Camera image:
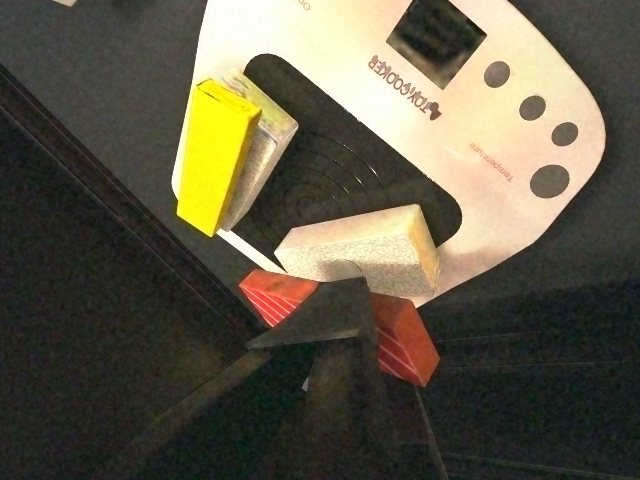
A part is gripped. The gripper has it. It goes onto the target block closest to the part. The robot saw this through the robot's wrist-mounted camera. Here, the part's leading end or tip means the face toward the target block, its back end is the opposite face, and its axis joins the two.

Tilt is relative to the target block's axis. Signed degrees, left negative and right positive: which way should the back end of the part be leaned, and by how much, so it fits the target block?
+11°

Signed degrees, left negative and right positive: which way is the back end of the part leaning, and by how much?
-11°

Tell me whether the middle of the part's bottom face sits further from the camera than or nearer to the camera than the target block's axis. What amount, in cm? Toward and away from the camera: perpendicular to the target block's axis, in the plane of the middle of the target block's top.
Nearer, 2.5 cm

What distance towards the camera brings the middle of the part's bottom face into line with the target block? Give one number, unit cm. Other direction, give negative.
-2.5

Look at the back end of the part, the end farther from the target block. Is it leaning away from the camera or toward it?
Away

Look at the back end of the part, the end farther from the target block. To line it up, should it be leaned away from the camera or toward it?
Toward it
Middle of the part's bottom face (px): [331, 304]
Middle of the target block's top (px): [346, 273]
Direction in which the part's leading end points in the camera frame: [0.59, -0.63, 0.49]
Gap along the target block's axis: 3.6 cm
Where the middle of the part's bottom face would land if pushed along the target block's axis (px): [365, 239]
